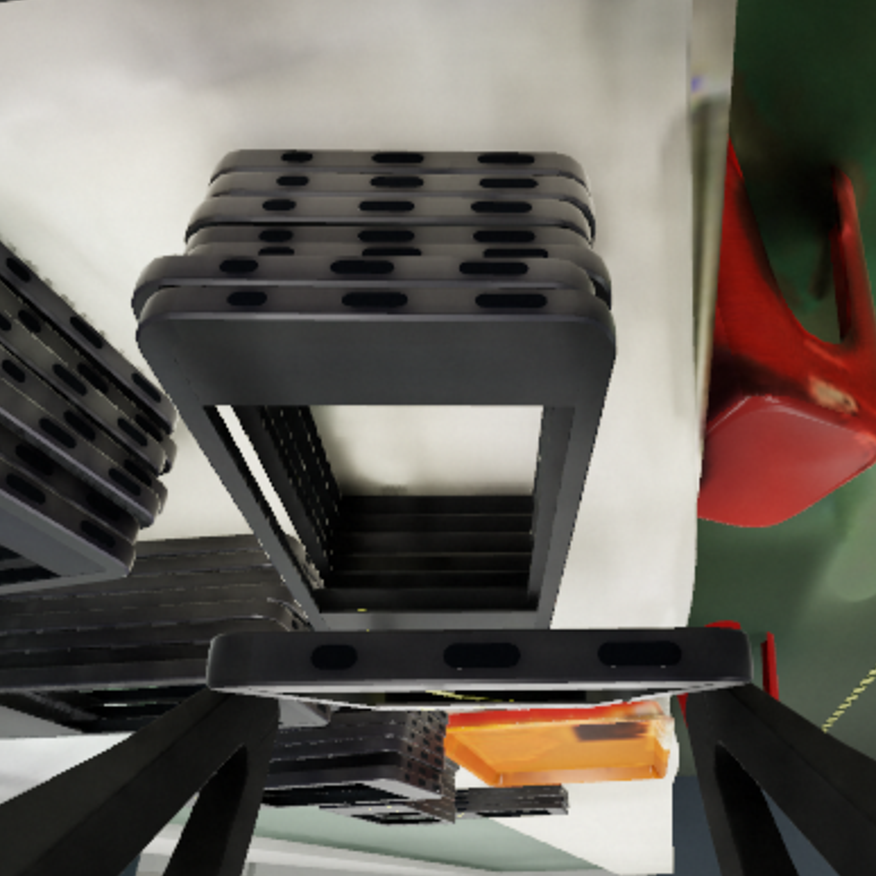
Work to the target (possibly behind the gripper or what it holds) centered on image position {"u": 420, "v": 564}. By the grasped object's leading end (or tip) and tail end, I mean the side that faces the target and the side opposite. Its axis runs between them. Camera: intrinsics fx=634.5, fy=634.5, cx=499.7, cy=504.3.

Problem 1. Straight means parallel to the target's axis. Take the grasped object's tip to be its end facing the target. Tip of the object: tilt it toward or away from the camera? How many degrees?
Away, 13°
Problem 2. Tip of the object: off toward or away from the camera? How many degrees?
Toward, 13°
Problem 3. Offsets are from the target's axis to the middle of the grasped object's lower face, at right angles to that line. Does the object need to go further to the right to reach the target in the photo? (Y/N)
N
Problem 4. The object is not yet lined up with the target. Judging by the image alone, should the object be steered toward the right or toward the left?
Toward the left
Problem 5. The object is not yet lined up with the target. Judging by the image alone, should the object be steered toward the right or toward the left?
Toward the left
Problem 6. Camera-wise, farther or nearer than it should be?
Farther
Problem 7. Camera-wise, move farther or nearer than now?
Nearer
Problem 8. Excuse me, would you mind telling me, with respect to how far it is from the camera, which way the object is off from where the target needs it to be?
Too far from the camera
